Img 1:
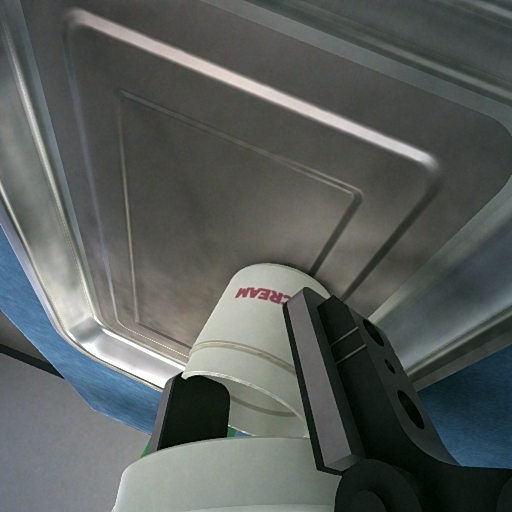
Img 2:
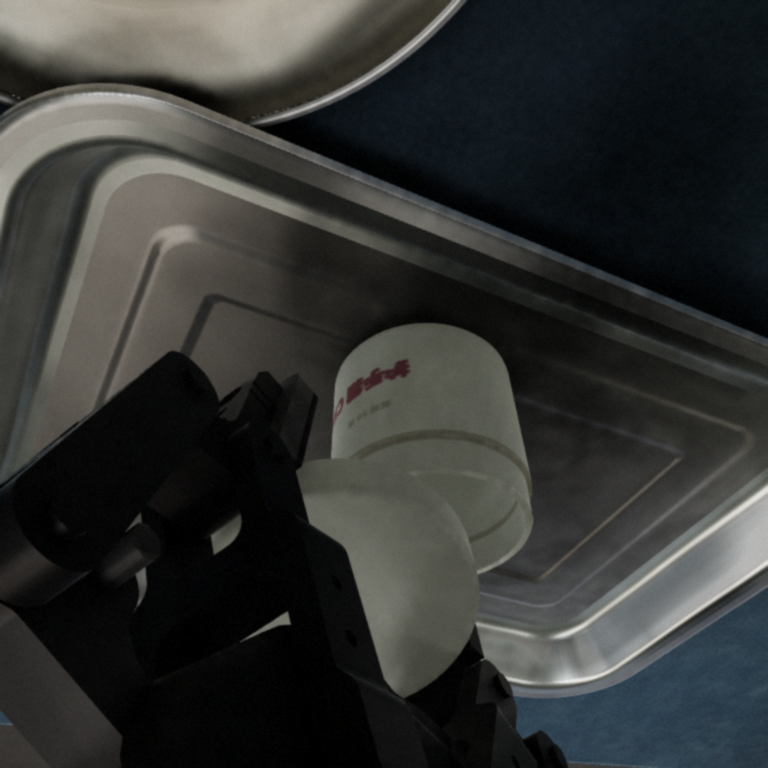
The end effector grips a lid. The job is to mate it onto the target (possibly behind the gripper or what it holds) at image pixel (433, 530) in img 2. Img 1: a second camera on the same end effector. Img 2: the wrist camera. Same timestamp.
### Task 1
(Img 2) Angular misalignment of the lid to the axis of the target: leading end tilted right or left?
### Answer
left
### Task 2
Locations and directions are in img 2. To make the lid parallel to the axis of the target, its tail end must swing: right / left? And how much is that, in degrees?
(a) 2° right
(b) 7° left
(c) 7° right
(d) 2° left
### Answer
d
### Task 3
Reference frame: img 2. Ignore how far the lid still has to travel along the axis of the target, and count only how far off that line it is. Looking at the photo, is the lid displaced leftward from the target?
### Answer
Yes
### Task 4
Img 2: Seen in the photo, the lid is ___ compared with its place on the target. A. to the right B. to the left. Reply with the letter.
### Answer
B
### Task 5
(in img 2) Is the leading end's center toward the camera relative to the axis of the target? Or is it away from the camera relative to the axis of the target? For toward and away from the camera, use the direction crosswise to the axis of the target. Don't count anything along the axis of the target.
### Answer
toward
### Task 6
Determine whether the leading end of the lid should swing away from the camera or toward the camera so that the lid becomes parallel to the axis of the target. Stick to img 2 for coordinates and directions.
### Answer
toward
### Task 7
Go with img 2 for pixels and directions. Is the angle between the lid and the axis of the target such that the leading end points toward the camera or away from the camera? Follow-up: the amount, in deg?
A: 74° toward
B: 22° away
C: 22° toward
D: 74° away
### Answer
B
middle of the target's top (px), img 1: [241, 410]
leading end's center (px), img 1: [250, 478]
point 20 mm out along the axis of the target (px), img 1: [216, 482]
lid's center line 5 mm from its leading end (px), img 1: [250, 507]
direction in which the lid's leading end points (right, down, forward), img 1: [-0.04, -0.67, 0.74]
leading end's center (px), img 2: [339, 574]
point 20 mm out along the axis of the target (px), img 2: [439, 610]
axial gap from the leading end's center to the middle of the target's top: 19.8 mm
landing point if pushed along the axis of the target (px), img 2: [340, 493]
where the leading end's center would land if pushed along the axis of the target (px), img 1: [276, 392]
